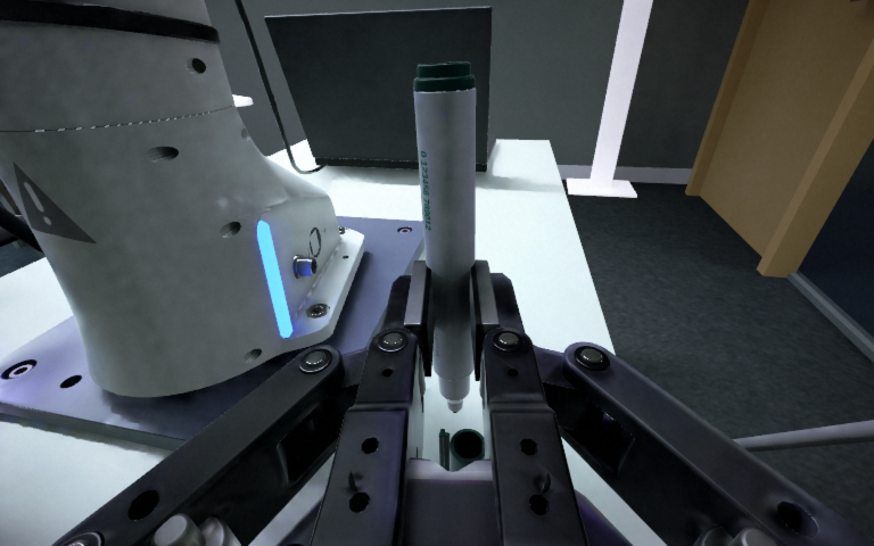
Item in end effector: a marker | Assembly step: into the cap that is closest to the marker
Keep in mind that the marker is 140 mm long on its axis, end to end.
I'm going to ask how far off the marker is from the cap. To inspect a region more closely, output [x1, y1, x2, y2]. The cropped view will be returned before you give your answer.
[380, 370, 520, 510]
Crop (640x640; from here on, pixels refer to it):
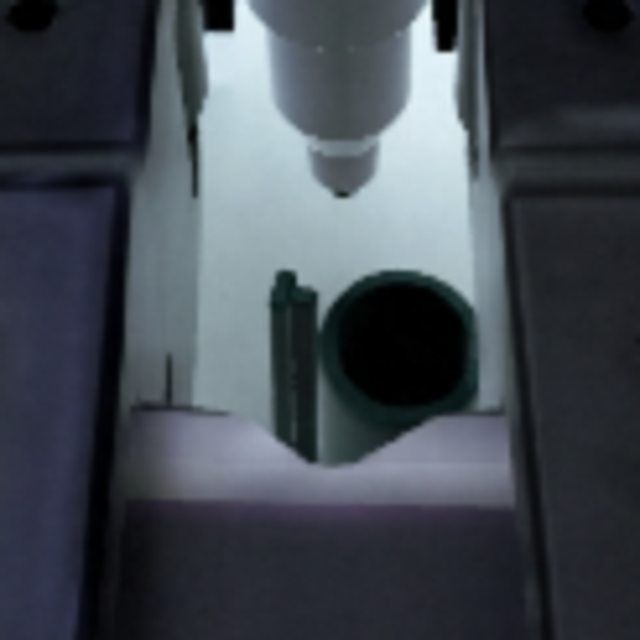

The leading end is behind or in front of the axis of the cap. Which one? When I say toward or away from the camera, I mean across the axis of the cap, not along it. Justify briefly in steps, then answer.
Leading end at [344, 189], cap at [403, 343]
Gap along the axis ≈ 16.5 mm
Pushed straight in, it lands at [345, 288]
Its miss has a component of 52.6 px away from the viewer
Scale that way ≈ 8.76 px/mm
Offset = 52.6 / 8.76 = 6.0 mm
=> Behind

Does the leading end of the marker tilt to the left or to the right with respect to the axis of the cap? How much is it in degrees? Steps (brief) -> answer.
Leading end at [344, 189]
20 mm back along its center line: [339, 52]
If it were straight, that would be at [342, 53]
The difference has a component of 2.8 px to the left
At about 10.54 px/mm, that's 2.8 / 10.54 = 0.3 mm
Its upper end leans asin(0.3 / 20) = 1° that way, so its leading end points to the right
=> Right, 1 degree
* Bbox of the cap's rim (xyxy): [335, 282, 470, 408]
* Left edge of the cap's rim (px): [335, 341]
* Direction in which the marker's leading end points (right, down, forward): [0.05, 0.85, 0.52]
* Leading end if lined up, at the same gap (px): [405, 243]
